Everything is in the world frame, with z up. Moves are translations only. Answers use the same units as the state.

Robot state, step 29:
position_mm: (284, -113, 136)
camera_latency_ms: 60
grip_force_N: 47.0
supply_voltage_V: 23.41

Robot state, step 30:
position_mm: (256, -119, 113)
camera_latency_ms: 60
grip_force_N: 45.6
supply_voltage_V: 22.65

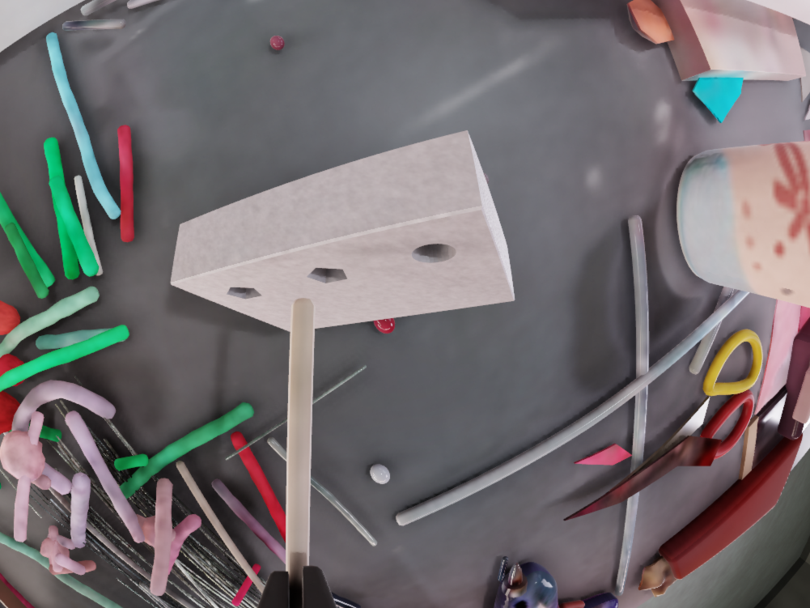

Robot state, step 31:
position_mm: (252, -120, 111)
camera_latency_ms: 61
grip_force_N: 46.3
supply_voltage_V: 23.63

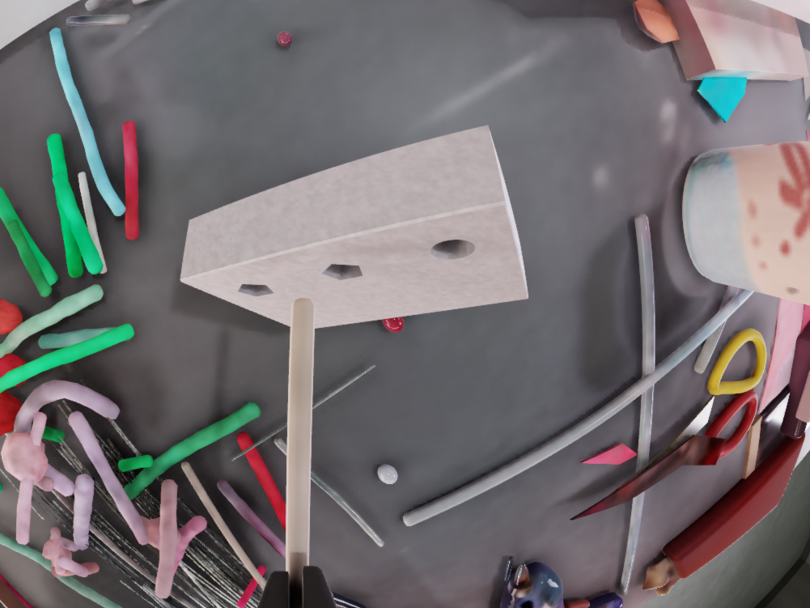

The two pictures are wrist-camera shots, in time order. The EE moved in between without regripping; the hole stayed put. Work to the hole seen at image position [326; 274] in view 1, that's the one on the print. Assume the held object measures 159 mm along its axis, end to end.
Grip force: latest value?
46.3 N

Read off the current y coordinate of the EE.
-120

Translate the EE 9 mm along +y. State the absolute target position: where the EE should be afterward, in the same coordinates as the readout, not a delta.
(252, -111, 111)
